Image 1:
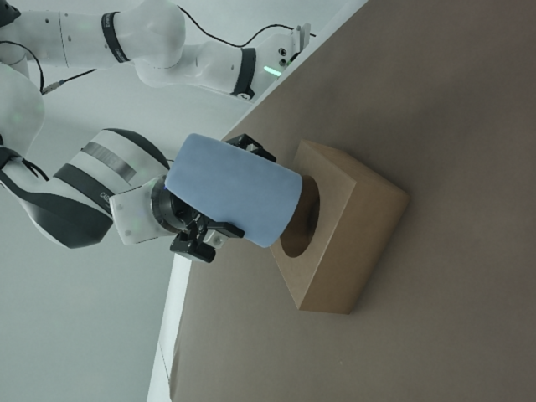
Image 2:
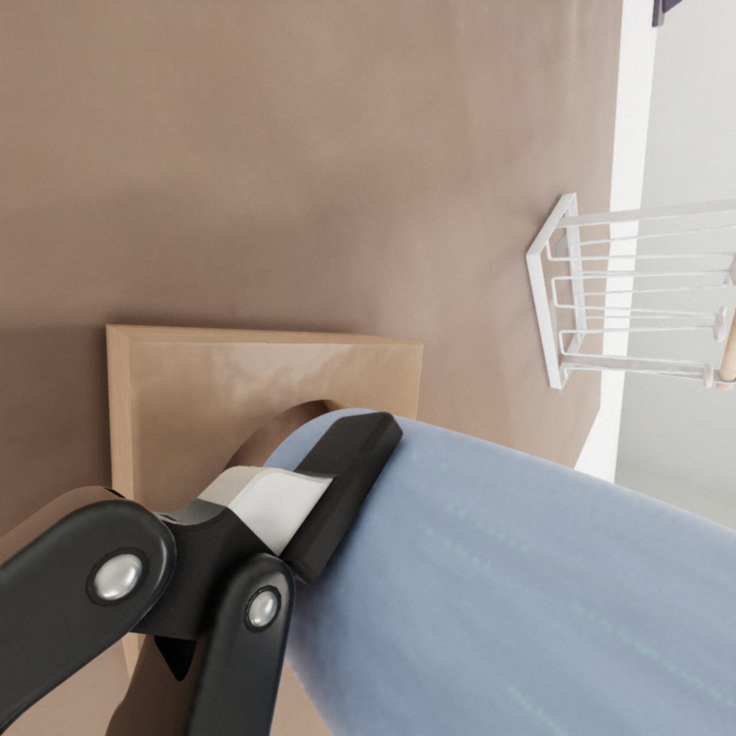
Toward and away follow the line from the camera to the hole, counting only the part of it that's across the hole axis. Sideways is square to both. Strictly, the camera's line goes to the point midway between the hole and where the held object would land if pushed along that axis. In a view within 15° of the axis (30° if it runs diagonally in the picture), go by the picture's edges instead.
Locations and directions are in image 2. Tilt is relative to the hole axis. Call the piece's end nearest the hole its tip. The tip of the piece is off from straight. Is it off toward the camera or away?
away
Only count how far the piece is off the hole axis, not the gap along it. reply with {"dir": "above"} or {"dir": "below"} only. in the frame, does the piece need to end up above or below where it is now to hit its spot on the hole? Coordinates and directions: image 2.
{"dir": "below"}
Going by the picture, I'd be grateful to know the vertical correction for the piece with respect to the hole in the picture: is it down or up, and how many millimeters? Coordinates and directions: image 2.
Down, 4.1 mm
